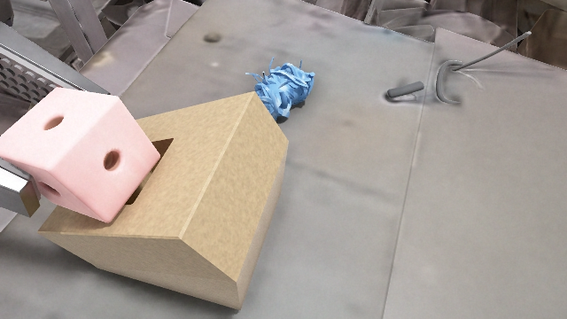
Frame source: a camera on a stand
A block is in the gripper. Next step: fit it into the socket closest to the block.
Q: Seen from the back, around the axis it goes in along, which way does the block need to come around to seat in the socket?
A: Counterclockwise
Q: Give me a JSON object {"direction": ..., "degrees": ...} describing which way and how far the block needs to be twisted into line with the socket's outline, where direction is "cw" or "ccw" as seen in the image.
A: {"direction": "ccw", "degrees": 7}
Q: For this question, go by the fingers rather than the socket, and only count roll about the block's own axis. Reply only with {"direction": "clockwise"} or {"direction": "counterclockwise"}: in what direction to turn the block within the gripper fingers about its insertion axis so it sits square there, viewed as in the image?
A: {"direction": "counterclockwise"}
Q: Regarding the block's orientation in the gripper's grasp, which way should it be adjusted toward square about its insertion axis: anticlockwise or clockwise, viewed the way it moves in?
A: Anticlockwise
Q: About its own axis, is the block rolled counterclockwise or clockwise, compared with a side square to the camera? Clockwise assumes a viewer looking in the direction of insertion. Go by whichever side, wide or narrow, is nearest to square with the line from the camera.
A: counterclockwise
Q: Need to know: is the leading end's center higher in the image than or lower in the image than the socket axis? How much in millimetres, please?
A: lower, 6.7 mm
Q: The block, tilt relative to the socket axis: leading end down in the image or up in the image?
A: down
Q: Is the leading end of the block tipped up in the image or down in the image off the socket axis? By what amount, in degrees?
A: down, 6°
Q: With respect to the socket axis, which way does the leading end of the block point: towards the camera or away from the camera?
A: away
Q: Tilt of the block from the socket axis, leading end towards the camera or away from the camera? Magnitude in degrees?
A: away, 15°
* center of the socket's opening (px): (129,171)
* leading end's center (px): (108,179)
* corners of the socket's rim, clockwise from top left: (126,146), (174,137), (132,204), (82,206)
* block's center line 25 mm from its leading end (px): (62,131)
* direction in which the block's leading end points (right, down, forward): [0.21, 0.64, 0.74]
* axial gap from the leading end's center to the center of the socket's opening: 4.3 mm
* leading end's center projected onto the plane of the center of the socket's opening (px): (117,186)
